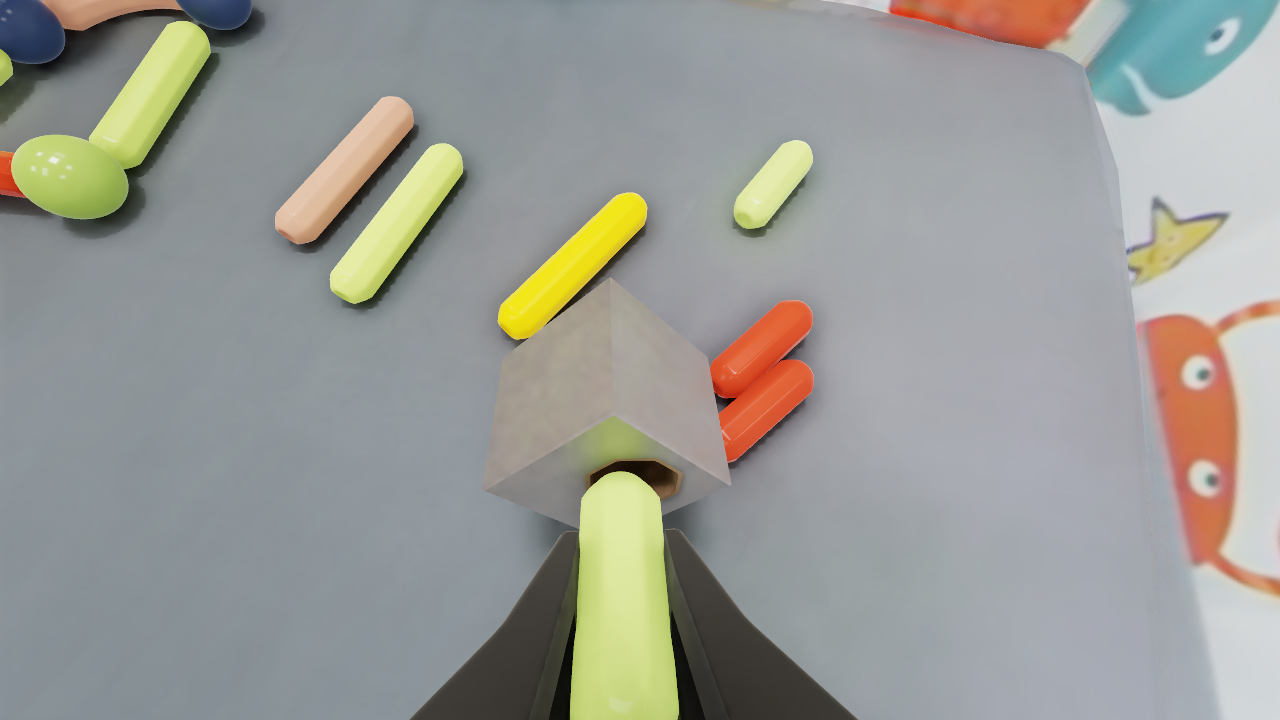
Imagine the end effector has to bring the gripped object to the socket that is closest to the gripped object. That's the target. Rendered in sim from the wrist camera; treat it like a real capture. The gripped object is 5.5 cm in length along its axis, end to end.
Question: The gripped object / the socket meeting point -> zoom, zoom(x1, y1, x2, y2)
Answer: zoom(350, 240, 830, 720)
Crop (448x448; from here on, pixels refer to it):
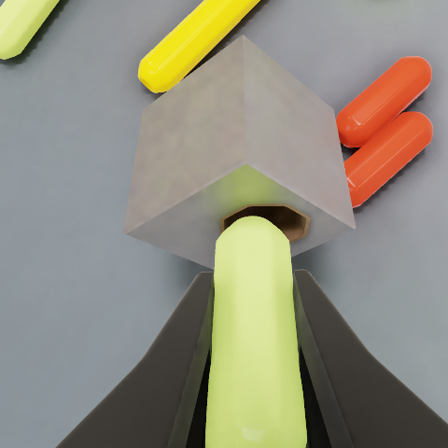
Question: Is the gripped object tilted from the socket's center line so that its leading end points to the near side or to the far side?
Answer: far side
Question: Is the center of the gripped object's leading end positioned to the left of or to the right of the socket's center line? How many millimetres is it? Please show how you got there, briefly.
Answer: Leading end at [252, 229], socket at [264, 227]
Gap along the axis ≈ 1.4 mm
Pushed straight in, it lands at [251, 225]
Its miss has a component of 12.6 px left
Scale that way ≈ 3.88 px/mm
Offset = 12.6 / 3.88 = 3.2 mm
Final answer: left, 3.2 mm
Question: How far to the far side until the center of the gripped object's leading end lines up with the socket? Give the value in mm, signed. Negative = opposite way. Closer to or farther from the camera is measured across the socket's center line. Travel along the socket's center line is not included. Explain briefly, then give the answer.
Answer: Leading end at [252, 229], socket at [264, 227]
Gap along the axis ≈ 1.4 mm
Pushed straight in, it lands at [251, 225]
Its miss has a component of 3.4 px to the near side
Scale that way ≈ 1.94 px/mm
Offset = 3.4 / 1.94 = 1.8 mm
Final answer: 1.8
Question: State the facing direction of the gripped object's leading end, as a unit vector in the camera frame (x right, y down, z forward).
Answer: [-0.04, -0.61, 0.79]
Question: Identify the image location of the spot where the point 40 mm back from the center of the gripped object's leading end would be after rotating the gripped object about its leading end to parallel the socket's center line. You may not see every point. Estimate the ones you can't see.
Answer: [257, 409]
